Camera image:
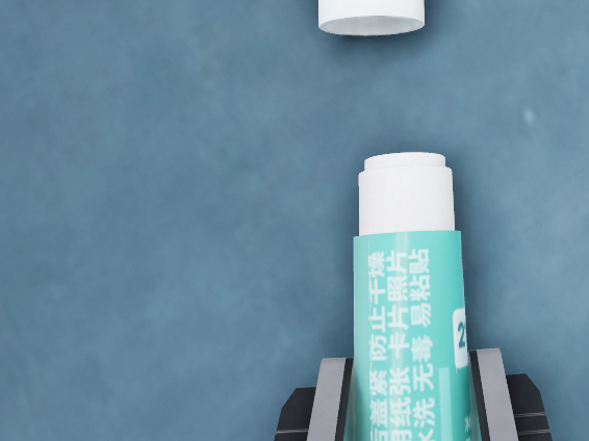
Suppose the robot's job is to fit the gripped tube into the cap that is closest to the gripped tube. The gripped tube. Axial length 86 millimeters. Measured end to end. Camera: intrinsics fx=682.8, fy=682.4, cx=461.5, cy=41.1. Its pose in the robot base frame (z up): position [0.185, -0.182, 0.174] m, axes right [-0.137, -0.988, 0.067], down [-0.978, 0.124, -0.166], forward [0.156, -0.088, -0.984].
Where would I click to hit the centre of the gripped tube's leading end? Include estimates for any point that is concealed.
x=405, y=159

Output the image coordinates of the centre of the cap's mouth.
x=372, y=26

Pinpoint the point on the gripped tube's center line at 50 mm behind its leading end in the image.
x=412, y=397

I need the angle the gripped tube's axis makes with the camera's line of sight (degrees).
81°

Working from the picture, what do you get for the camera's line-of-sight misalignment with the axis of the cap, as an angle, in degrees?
79°

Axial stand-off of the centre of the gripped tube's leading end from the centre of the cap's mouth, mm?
31.6 mm

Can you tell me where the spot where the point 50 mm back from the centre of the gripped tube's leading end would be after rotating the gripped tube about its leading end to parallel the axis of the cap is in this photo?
x=413, y=388

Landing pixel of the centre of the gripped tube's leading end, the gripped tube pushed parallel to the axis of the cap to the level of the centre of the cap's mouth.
x=400, y=25

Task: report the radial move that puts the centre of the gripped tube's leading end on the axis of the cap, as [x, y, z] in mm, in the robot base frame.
[0.6, 6.6, 0.4]

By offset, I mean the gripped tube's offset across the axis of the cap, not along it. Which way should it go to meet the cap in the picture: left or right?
Left

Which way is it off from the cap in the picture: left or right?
Right

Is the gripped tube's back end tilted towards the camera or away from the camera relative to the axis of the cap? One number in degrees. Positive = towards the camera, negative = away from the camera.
9

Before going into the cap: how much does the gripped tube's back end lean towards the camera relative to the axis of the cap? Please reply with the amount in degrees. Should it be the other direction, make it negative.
9

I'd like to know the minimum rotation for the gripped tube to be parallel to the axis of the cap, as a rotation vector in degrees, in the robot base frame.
[-1, -9, 0]

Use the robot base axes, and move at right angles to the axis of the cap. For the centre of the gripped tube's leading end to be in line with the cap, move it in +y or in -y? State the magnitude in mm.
+y, 6.6 mm

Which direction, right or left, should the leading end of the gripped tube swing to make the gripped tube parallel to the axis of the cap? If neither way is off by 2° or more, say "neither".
neither
